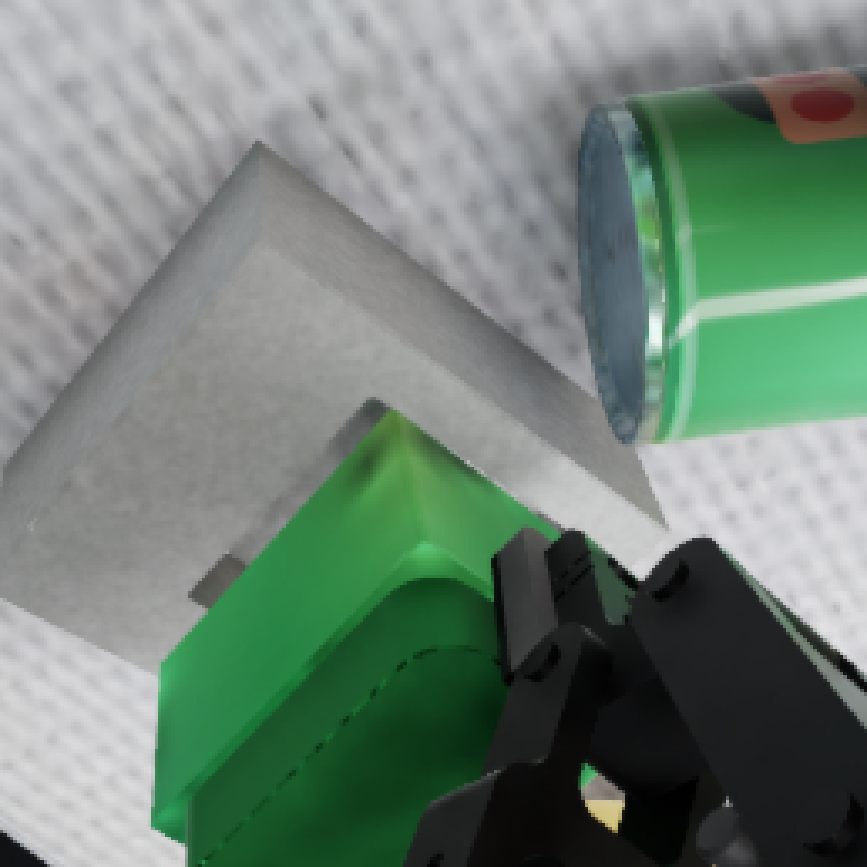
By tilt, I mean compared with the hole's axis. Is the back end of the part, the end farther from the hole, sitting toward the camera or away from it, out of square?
Toward the camera

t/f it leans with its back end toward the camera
true

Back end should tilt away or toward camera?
away

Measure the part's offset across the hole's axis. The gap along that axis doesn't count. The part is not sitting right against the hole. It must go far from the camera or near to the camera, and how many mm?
Far from the camera, by 29.2 mm.
